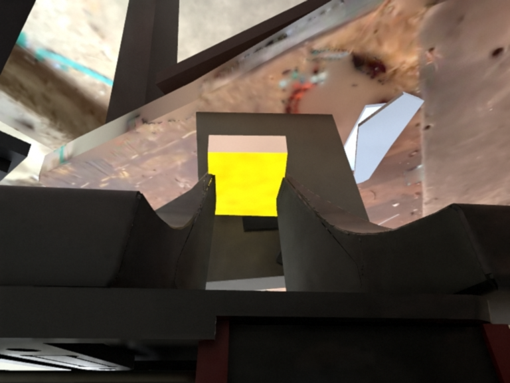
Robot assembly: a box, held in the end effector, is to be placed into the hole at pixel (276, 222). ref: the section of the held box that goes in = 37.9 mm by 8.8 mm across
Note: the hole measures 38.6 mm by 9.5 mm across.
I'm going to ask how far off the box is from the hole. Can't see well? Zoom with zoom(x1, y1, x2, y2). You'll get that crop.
zoom(110, 70, 330, 290)
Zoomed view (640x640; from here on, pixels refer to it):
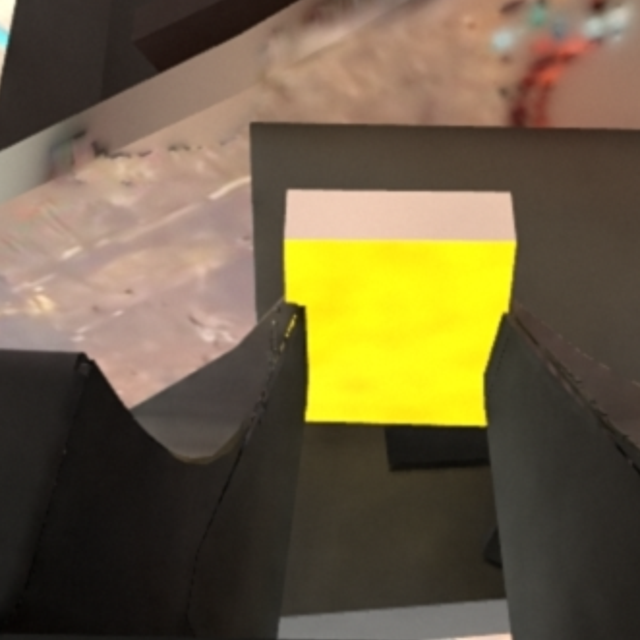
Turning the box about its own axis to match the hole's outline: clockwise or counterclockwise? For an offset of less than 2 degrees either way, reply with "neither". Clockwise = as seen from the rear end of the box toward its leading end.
Counterclockwise
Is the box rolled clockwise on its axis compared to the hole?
Yes
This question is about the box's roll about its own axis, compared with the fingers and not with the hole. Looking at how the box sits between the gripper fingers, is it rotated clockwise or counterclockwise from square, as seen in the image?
Counterclockwise
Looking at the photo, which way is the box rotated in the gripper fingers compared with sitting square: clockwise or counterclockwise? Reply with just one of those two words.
counterclockwise
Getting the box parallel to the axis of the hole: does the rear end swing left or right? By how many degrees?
Right, 1 degree
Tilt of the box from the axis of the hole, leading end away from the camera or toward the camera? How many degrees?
0 degrees
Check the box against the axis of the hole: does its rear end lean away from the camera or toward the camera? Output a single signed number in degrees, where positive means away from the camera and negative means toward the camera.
0
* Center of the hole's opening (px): (484, 444)
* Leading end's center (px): (392, 402)
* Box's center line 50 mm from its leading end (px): (428, 226)
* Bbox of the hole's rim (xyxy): [383, 418, 584, 471]
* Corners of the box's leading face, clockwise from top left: (290, 377), (490, 384), (494, 426), (288, 420)
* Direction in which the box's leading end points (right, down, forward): [-0.13, 0.53, 0.84]
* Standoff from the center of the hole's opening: 8.8 mm
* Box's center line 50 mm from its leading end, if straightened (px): (434, 225)
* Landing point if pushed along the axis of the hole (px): (387, 424)
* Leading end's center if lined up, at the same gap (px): (494, 422)
